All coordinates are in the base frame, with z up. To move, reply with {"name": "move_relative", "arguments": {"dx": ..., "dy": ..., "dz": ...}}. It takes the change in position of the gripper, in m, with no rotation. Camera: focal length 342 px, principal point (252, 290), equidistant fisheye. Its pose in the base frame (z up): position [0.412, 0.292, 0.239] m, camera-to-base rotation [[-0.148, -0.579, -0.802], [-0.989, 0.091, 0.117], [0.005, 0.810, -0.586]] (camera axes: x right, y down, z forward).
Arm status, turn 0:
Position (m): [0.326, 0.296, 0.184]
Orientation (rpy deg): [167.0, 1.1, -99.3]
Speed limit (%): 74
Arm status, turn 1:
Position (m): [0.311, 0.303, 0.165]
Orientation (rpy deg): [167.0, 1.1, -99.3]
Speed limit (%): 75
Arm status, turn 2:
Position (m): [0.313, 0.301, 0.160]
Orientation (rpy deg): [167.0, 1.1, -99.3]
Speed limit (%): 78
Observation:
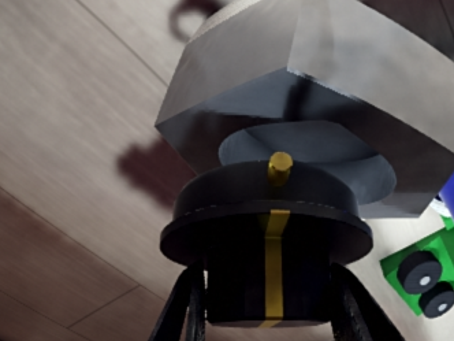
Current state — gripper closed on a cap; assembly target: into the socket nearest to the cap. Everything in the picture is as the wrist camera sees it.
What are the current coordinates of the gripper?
[0.313, 0.301, 0.160]

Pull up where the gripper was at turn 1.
[0.311, 0.303, 0.165]

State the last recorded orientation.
[167.0, 1.1, -99.3]
